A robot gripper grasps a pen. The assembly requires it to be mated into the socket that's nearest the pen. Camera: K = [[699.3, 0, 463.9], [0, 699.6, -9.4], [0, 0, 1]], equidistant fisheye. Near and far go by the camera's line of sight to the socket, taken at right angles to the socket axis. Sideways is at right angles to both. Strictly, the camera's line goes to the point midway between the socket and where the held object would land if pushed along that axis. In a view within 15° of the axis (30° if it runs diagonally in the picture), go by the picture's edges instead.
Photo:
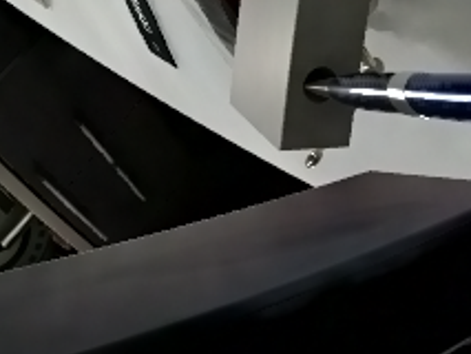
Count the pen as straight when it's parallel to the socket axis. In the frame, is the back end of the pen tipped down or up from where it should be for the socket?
up
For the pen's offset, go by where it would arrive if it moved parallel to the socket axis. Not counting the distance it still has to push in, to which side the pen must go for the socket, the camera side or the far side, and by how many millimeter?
To the far side, 4.8 mm.
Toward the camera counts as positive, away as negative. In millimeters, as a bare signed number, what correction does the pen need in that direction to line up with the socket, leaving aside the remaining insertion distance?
-4.8
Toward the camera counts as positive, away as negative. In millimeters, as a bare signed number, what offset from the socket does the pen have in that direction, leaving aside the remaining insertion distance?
4.8
